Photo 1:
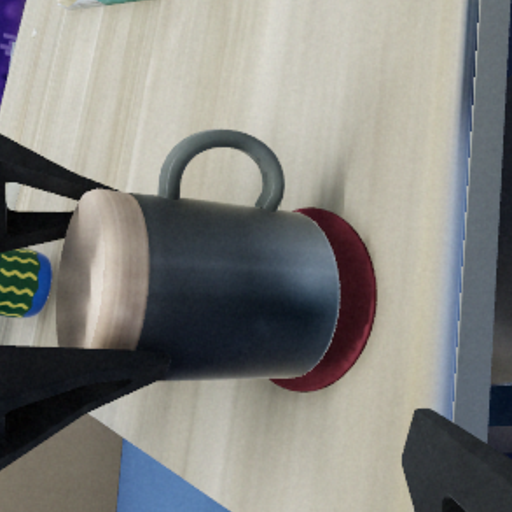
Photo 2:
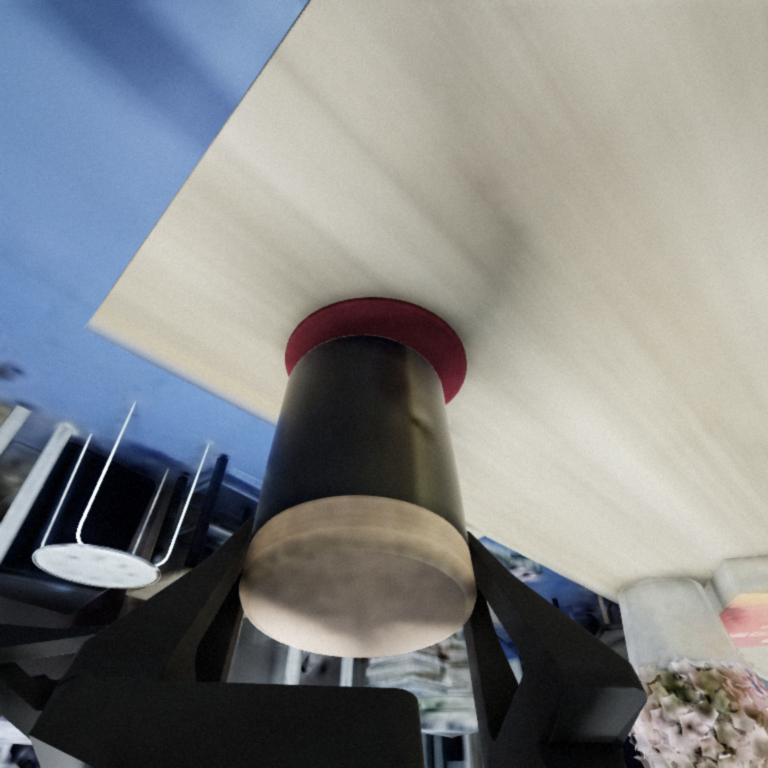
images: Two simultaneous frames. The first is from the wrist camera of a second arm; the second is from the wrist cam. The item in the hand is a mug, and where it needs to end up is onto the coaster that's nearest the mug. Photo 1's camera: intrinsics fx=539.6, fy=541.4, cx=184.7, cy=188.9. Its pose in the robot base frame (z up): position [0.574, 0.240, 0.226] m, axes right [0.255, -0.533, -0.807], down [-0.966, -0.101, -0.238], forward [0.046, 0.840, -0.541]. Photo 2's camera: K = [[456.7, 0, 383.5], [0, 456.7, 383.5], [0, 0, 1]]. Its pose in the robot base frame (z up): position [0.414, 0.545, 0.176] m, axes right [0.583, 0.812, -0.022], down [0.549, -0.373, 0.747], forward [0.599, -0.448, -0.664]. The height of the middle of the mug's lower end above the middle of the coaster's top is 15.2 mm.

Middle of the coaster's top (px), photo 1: (296, 295)
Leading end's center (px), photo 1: (286, 292)
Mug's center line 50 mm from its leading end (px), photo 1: (196, 287)
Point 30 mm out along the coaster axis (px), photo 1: (253, 287)
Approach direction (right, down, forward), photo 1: [0.81, 0.24, 0.54]
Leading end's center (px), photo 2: (365, 401)
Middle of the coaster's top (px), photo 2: (376, 371)
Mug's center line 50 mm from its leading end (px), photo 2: (362, 479)
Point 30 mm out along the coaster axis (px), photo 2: (374, 418)
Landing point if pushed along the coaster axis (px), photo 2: (366, 378)
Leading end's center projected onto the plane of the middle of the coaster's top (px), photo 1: (307, 296)
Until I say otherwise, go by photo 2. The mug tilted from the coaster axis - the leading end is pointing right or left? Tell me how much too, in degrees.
Left, 1 degree
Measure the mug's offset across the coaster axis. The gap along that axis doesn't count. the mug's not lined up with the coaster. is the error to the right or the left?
to the left
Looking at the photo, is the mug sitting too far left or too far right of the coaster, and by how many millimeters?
Too far left, 5.0 mm
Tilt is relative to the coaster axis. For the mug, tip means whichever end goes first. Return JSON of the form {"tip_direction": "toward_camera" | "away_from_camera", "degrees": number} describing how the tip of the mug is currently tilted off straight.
{"tip_direction": "away_from_camera", "degrees": 10}
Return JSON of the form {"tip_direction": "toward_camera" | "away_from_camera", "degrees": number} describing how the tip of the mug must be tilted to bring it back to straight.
{"tip_direction": "toward_camera", "degrees": 10}
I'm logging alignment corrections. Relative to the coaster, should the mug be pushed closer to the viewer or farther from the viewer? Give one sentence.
It should be pushed closer to the viewer.
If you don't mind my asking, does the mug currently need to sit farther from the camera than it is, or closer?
closer
